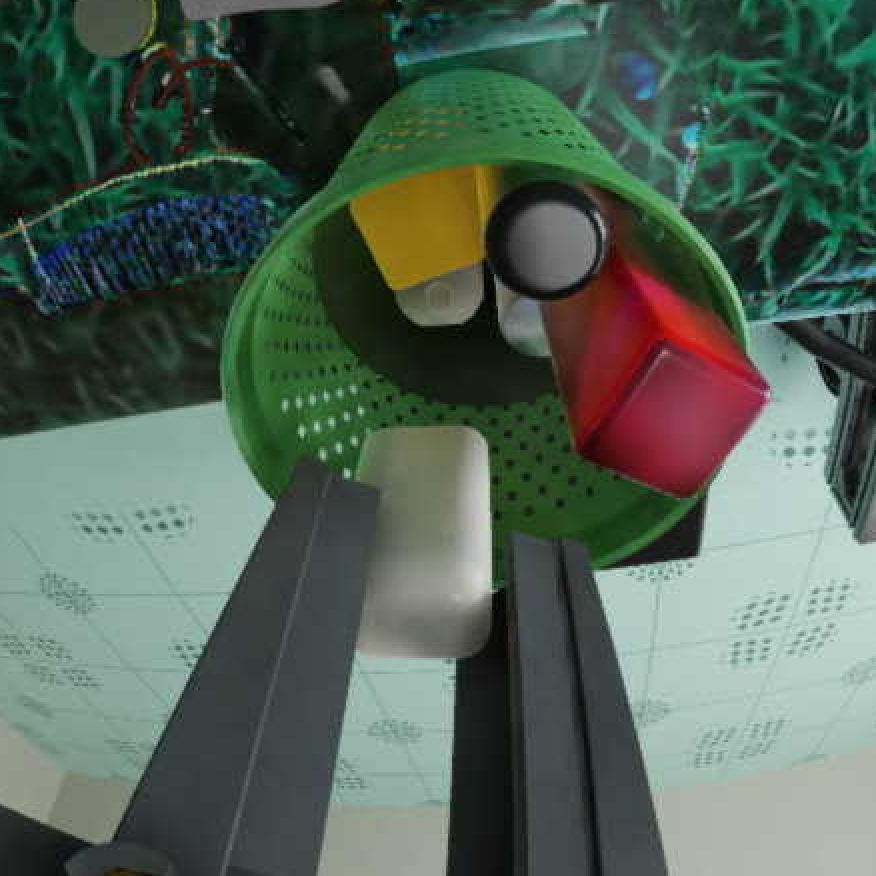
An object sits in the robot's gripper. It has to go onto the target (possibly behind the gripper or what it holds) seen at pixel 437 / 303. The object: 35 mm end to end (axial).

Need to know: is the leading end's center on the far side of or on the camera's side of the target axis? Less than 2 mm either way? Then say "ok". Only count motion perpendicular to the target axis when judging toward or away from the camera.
far side
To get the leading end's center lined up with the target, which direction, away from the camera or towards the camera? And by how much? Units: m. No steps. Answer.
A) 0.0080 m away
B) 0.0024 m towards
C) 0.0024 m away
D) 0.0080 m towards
D
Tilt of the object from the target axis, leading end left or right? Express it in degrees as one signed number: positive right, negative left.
0
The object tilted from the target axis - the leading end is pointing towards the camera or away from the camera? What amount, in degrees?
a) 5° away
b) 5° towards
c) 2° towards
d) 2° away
a
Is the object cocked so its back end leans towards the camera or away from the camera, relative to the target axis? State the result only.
towards
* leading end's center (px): [426, 473]
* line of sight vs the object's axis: 38°
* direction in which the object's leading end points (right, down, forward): [0.11, -0.55, 0.83]
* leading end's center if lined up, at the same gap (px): [427, 438]
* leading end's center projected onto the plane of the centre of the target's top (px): [437, 333]
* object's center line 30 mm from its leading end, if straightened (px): [414, 614]
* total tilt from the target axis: 5°
